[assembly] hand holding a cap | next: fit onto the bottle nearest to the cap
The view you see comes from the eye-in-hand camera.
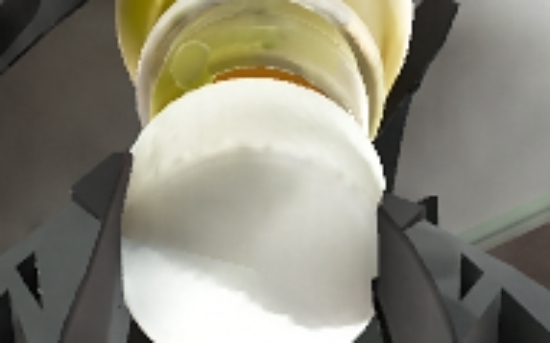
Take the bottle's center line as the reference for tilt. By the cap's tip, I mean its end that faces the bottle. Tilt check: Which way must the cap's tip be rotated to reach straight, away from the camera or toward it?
The tip must be rotated 3° toward the camera.
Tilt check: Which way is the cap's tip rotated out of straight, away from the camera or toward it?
The tip is rotated 3° away from the camera.
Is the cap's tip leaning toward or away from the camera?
It's leaning away from the camera.
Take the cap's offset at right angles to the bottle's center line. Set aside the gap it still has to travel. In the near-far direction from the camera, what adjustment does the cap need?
Move it nearer the camera.
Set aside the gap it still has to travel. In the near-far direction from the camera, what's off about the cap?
It's too far from the camera.
